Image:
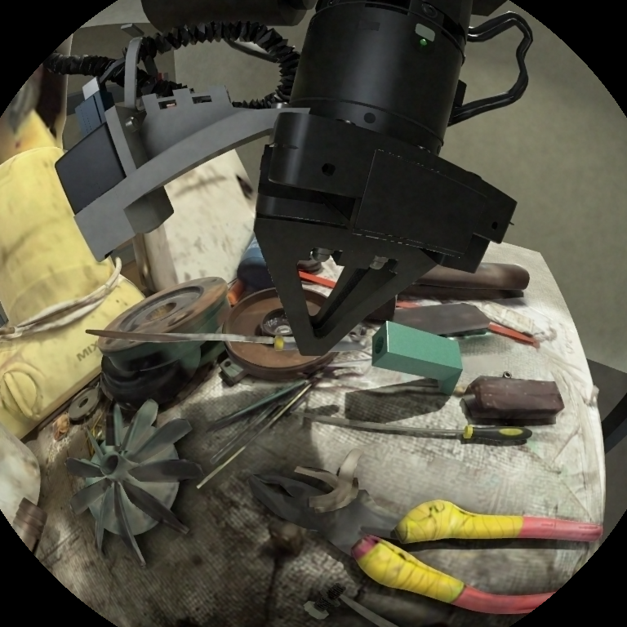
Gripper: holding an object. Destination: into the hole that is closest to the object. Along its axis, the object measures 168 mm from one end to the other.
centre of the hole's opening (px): (379, 344)
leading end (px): (371, 342)
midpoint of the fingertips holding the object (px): (308, 346)
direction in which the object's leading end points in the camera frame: [0.97, 0.03, 0.25]
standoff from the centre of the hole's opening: 3.7 mm
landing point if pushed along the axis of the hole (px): (376, 343)
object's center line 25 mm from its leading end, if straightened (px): (330, 332)

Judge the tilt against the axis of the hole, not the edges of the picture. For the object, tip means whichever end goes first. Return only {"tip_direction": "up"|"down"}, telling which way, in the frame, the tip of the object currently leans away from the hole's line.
{"tip_direction": "up"}

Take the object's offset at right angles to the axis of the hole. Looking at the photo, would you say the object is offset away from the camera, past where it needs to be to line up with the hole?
Yes

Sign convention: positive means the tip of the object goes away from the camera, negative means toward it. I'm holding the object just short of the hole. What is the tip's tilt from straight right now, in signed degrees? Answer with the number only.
6
